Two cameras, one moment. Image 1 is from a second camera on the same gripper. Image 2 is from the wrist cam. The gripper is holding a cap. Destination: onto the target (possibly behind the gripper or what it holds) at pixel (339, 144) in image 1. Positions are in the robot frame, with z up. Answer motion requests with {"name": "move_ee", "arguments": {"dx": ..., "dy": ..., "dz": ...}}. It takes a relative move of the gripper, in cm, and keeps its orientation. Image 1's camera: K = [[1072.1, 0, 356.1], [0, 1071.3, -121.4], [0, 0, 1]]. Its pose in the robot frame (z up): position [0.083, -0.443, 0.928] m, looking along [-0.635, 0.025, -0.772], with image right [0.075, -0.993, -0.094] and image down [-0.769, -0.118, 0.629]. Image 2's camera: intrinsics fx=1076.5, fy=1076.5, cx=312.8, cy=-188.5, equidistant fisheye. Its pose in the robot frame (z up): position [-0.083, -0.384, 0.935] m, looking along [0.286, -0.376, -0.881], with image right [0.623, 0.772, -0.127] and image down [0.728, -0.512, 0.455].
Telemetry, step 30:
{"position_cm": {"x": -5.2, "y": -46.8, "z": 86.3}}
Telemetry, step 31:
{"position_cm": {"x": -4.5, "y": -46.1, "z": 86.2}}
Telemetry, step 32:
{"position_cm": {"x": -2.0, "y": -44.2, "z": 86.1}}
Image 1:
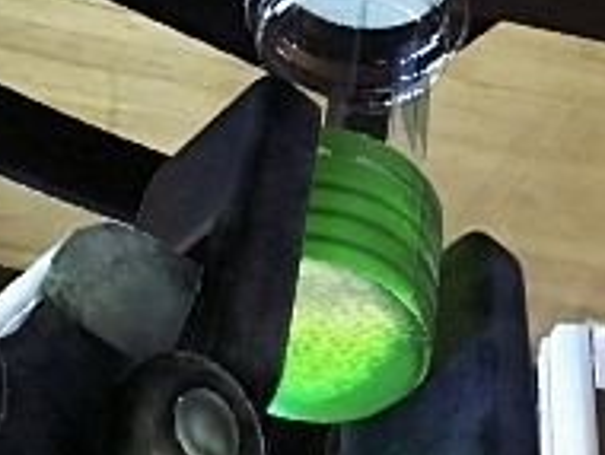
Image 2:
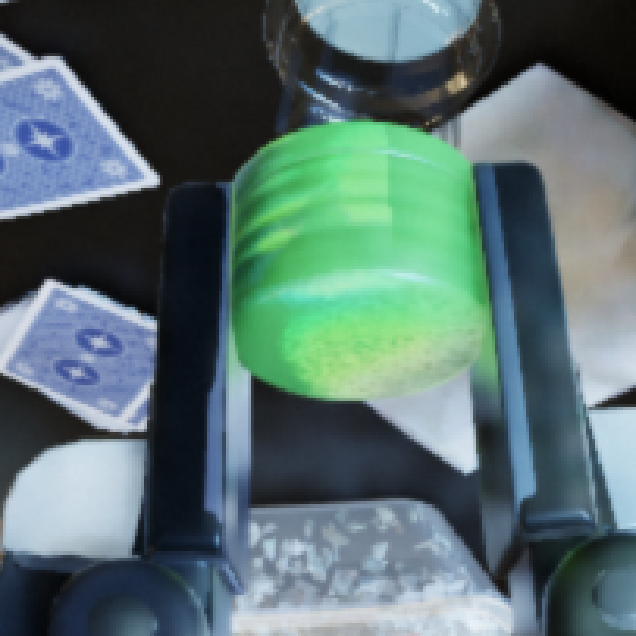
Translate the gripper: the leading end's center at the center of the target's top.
{"name": "move_ee", "arguments": {"dx": 0.1, "dy": 0.0, "dz": -0.8}}
